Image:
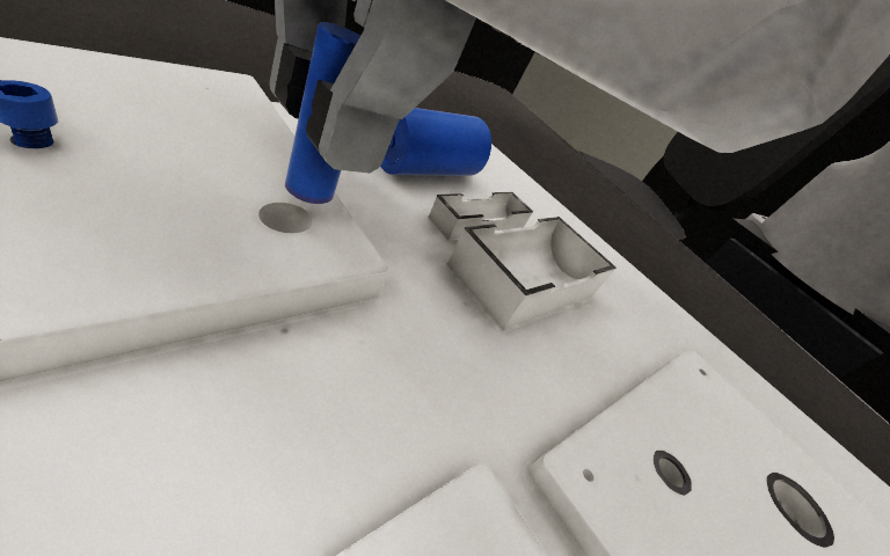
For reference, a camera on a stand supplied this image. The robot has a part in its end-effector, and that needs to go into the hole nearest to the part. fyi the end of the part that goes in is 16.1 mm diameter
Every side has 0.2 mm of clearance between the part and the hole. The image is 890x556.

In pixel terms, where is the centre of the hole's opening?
(286, 217)

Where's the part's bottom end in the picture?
(309, 191)

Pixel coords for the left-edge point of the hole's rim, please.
(259, 211)

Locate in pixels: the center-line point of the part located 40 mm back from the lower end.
(338, 71)

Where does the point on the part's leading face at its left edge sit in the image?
(284, 184)

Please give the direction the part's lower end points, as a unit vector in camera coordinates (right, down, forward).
[-0.40, 0.72, 0.56]

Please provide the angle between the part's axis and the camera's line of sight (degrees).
59.9°

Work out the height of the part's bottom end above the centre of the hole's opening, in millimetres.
8 mm

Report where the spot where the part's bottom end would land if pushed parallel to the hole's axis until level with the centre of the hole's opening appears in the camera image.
(306, 210)

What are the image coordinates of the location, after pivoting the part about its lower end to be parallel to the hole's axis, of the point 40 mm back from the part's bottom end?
(330, 70)

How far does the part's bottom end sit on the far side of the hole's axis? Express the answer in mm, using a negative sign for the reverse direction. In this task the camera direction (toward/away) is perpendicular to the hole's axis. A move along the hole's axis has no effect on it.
+6

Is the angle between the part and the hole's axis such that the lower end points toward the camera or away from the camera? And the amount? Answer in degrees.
Toward, 1.8°

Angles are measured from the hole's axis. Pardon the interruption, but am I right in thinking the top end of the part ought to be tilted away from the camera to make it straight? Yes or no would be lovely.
No

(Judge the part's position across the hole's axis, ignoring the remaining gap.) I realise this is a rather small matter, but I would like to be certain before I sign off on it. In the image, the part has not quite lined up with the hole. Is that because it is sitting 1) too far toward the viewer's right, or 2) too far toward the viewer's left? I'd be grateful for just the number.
1

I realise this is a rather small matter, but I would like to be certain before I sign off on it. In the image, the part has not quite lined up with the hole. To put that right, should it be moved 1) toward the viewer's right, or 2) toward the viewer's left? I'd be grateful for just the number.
2

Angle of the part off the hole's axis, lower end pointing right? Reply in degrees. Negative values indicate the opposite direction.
-3.3

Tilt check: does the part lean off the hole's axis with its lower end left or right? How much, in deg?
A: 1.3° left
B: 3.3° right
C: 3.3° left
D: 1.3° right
C
